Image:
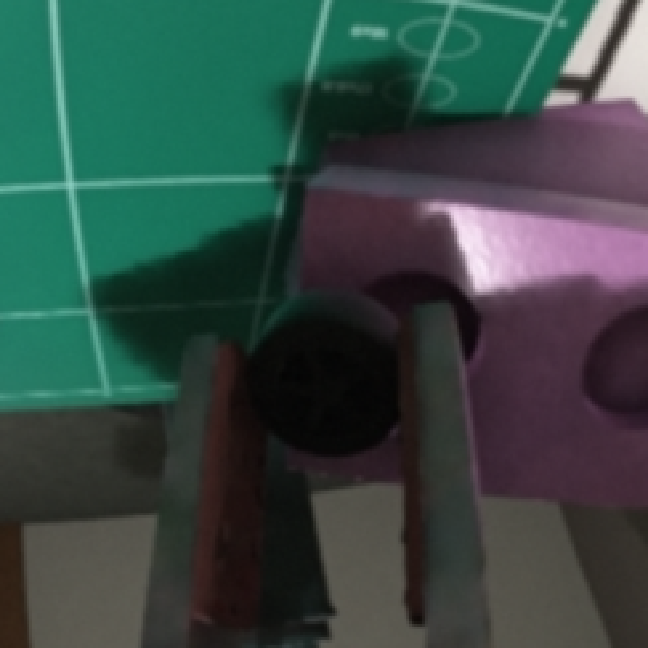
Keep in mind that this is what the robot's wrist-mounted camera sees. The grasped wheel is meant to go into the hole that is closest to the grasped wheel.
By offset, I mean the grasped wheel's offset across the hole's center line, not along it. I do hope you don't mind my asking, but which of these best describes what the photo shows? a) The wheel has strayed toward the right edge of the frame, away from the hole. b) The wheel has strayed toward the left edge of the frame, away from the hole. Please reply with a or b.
b
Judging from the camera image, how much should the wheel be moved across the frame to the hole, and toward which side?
11.7 mm toward the right
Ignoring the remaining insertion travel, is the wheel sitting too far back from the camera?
No.
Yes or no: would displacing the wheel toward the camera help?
No
